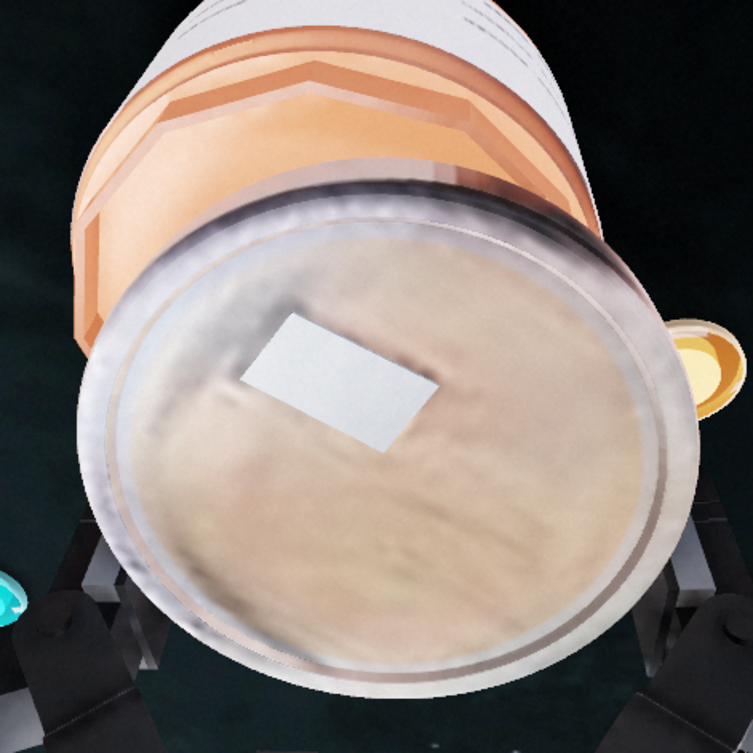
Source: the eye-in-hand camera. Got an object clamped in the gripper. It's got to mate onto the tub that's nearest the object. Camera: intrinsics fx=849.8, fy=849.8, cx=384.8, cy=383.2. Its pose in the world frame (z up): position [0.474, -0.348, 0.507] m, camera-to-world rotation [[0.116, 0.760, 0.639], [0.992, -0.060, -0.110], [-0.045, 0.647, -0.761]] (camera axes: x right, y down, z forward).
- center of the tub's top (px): (330, 340)
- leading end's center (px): (386, 444)
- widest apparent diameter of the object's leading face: 582 px
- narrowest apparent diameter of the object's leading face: 493 px
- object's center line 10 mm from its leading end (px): (382, 484)
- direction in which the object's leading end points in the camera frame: [0.05, -0.48, 0.87]
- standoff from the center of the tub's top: 11 mm
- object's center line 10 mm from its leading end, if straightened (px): (383, 494)
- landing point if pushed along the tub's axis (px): (389, 396)
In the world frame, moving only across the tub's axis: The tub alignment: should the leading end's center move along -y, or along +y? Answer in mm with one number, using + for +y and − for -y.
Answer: -8
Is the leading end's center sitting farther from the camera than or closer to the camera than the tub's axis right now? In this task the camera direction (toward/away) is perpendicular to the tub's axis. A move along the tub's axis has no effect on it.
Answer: farther
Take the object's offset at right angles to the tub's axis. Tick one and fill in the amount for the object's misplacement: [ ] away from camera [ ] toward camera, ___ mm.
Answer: Away from camera, 10 mm
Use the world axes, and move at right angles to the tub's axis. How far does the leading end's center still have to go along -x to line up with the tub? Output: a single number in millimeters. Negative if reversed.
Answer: 12
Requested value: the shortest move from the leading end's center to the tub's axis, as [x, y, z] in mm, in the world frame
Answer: [-12.0, -7.6, 0.0]
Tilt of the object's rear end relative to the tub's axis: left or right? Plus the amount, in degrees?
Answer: 2° left
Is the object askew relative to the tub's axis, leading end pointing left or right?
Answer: right
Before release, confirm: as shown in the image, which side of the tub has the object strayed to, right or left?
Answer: Right
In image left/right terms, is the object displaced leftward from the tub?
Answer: No
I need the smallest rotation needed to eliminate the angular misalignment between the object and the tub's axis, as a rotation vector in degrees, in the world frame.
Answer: [1, 11, 0]
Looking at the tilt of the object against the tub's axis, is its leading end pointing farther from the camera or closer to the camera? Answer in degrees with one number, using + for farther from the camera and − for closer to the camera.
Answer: 11
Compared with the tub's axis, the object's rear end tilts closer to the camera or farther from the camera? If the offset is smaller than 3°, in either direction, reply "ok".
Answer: closer
